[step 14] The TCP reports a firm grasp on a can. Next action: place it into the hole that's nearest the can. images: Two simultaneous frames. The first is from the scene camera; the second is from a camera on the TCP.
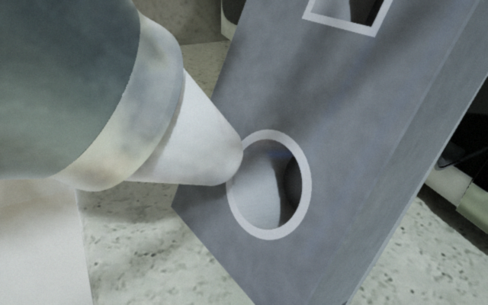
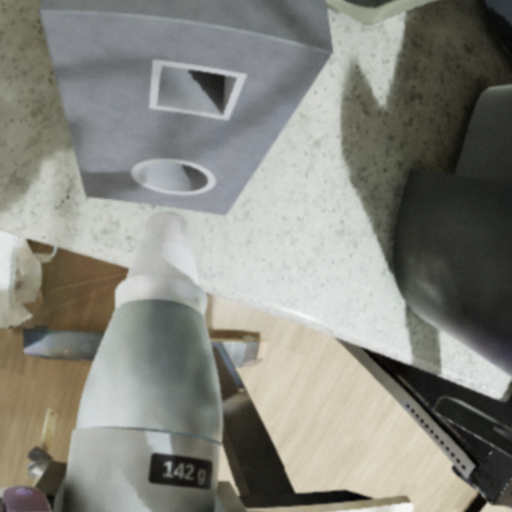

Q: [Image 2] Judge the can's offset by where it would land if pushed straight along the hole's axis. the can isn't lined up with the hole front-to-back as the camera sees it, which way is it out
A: forward, toward the camera

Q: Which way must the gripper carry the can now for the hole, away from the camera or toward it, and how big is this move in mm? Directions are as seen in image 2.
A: Away from the camera, 8.9 mm.

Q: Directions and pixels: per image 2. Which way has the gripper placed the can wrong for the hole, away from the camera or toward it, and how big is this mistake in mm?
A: Toward the camera, 8.9 mm.

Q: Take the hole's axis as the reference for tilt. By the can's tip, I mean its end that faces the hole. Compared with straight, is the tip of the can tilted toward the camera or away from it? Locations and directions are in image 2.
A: The tip is tilted 17° away from the camera.

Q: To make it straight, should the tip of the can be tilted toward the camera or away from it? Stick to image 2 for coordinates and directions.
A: The tip should be tilted 17° toward the camera.
